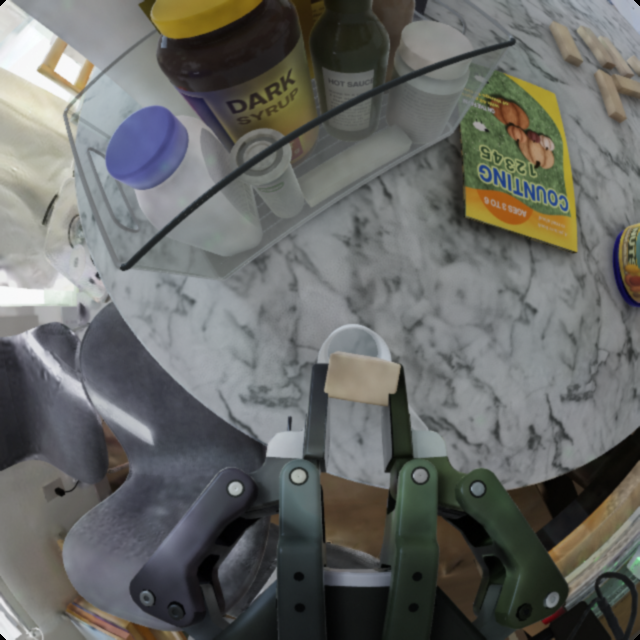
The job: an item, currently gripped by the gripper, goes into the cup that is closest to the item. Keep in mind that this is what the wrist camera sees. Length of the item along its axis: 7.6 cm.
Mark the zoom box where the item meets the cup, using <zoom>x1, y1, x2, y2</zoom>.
<zoom>240, 280, 440, 480</zoom>
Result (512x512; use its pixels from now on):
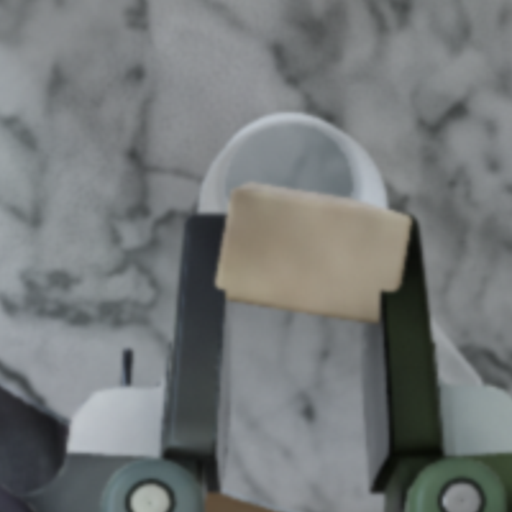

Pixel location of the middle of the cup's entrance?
(293, 214)

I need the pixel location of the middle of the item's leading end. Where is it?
(296, 223)

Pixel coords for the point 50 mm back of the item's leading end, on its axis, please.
(305, 242)

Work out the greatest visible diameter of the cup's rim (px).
181 px

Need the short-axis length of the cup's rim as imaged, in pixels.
176 px

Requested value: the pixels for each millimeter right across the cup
4.1

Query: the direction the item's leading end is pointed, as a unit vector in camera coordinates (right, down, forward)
[0.08, 0.09, 0.99]

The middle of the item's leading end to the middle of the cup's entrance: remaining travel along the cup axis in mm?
Hard to tell when looking along the axis: about 0 to 18 mm. A look from the side would help.

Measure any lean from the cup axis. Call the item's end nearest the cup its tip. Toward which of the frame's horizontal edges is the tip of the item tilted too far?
Toward the bottom edge

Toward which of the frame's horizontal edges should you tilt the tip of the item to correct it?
Toward the top edge

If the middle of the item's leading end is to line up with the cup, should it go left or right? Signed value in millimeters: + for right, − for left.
0

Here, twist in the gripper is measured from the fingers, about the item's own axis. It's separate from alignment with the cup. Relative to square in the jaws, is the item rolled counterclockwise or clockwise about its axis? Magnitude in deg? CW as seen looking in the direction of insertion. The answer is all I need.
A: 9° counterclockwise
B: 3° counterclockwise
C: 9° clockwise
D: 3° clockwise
C
